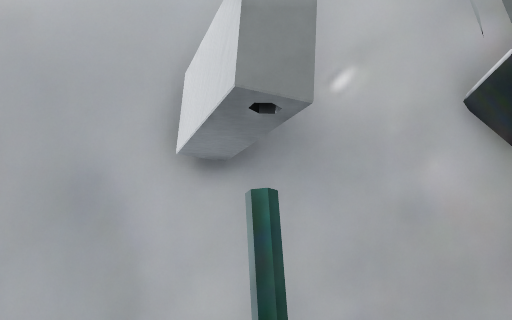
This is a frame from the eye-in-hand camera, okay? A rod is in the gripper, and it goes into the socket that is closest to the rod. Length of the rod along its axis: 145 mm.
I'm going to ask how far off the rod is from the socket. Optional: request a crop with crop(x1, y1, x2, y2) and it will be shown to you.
crop(60, 20, 360, 320)
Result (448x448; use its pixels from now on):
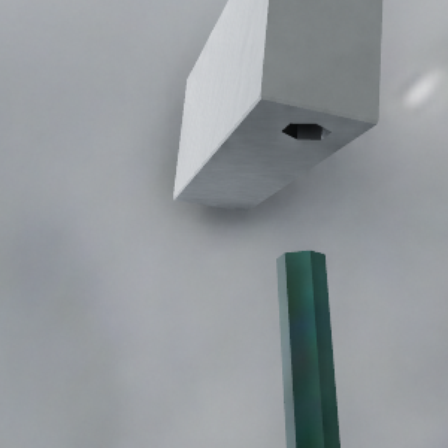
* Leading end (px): [300, 256]
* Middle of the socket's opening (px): [306, 131]
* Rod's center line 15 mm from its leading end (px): [306, 351]
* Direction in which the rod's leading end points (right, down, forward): [-0.06, -0.95, 0.31]
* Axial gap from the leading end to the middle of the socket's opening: 21.2 mm
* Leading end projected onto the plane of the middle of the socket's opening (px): [308, 132]
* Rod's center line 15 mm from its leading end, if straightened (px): [294, 351]

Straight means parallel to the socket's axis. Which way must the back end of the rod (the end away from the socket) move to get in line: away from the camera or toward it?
Away from the camera

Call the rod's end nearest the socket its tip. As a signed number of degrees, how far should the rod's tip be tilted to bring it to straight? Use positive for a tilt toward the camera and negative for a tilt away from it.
+4°

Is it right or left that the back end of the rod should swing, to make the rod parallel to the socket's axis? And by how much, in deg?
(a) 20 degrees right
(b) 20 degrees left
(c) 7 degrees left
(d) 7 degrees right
c

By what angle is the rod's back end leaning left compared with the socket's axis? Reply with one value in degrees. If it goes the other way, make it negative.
-7
